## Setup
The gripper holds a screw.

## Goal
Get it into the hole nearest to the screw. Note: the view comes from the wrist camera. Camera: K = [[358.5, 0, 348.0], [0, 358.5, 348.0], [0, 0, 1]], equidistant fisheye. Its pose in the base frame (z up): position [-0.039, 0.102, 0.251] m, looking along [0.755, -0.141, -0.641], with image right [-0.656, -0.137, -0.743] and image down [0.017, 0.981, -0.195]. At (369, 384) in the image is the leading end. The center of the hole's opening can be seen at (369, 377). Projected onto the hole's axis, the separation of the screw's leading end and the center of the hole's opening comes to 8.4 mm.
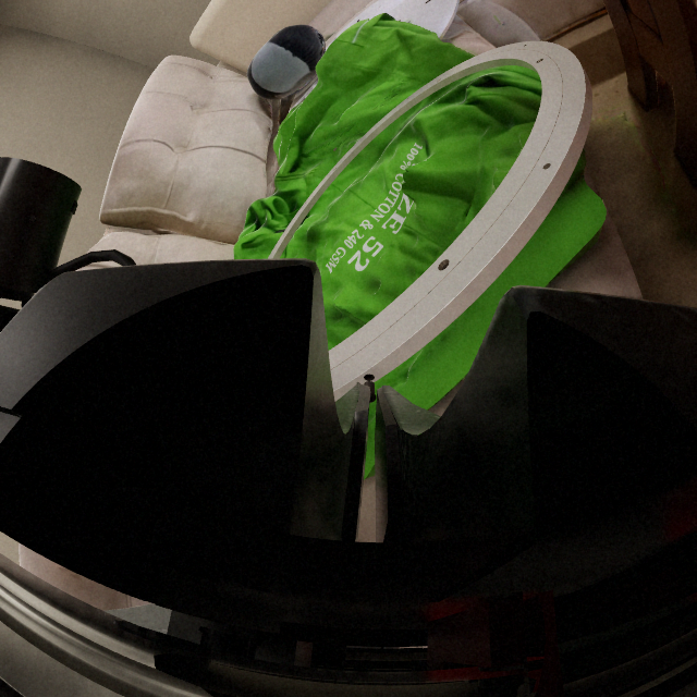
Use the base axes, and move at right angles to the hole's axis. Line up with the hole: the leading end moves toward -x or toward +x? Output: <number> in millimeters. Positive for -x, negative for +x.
-3.1
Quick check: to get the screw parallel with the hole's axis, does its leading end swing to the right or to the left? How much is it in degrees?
Unclear from this view: probably between 7.0 deg left and 26.0 deg right. I'd look again from closer, or from another side.
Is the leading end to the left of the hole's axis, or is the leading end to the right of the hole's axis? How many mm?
Left, 0.1 mm
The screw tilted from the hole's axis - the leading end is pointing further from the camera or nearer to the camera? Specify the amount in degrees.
Can't tell exactly from this view: probably between 8.0 deg nearer and 25.0 deg further. A closer look or another angle would help.
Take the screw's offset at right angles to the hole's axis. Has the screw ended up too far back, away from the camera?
No
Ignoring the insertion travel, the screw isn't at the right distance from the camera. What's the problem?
It's too close to the camera.
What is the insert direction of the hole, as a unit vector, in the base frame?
[0.50, -0.81, -0.32]
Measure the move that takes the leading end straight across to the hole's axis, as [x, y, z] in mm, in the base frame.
[3.1, 3.5, -3.9]
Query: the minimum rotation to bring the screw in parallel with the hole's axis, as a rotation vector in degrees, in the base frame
[2, 0, 1]
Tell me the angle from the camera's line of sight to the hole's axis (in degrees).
50.8 deg
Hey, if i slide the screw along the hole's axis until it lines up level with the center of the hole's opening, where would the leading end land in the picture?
(368, 367)
